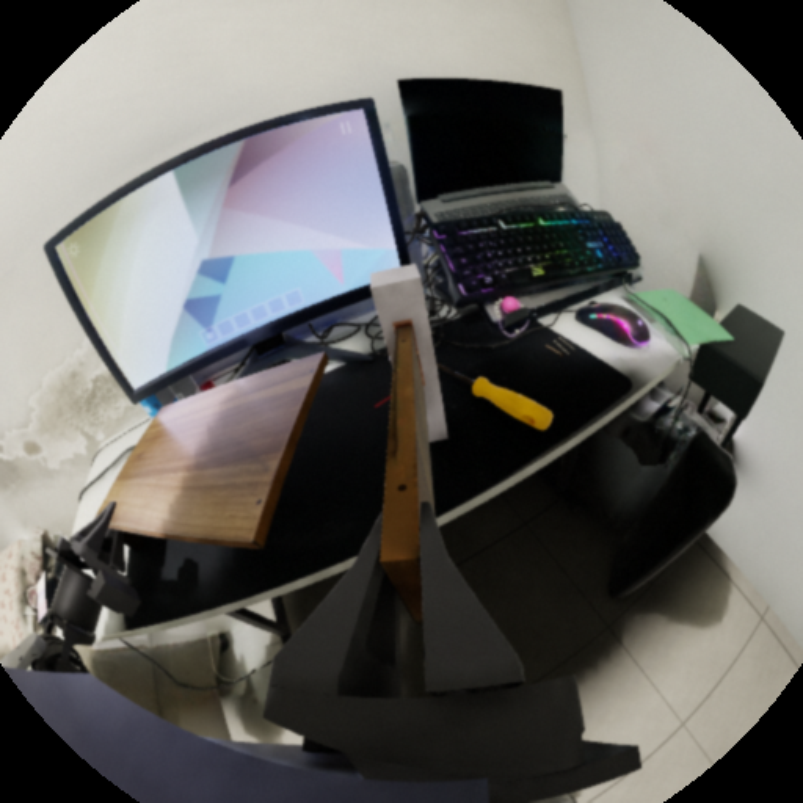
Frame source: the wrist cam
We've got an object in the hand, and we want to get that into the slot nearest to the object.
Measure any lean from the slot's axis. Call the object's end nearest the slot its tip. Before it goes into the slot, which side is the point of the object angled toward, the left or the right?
It's angled toward the right.
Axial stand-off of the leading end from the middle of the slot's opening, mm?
Unclear from this far: probably 0 to 23 mm. A closer look would help.
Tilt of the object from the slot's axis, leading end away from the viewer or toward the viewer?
Away
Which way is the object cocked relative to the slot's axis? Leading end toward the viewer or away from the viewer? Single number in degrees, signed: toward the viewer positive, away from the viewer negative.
-9.0
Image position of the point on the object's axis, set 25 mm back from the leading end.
(411, 374)
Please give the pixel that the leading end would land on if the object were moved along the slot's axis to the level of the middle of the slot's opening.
(410, 356)
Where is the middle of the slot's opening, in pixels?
(410, 356)
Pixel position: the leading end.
(410, 361)
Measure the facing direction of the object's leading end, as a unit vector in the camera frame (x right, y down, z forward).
[0.01, -0.54, 0.84]
